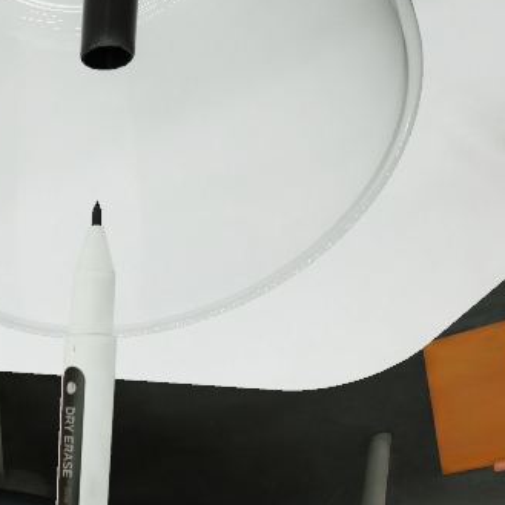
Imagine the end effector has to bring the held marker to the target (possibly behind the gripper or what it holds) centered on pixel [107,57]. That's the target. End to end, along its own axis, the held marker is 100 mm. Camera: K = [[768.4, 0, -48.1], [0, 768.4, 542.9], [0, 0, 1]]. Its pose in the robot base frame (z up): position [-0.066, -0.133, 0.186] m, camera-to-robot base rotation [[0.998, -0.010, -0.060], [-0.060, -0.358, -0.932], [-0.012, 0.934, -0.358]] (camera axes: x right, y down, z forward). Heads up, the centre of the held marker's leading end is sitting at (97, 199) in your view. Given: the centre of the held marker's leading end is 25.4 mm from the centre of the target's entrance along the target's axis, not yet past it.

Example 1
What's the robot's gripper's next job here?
Tilt the held marker's rear end 4° to the near side, pivoting on its leading end. Then push it straight in.

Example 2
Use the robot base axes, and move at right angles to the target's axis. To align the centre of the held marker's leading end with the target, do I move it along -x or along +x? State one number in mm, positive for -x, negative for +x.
0

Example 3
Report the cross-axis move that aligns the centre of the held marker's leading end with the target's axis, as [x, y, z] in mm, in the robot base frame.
[0.2, 0.3, 0.2]

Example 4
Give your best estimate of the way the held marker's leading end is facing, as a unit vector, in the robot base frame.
[0.04, 0.53, -0.85]

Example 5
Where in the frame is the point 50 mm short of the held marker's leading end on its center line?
(84, 457)

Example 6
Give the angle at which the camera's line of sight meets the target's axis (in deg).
65°

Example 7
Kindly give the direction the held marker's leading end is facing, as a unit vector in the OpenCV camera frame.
[0.02, -0.98, -0.20]

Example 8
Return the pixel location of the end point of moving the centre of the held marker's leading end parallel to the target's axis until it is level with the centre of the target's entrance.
(105, 58)

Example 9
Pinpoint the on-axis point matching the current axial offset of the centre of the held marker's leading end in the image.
(99, 198)
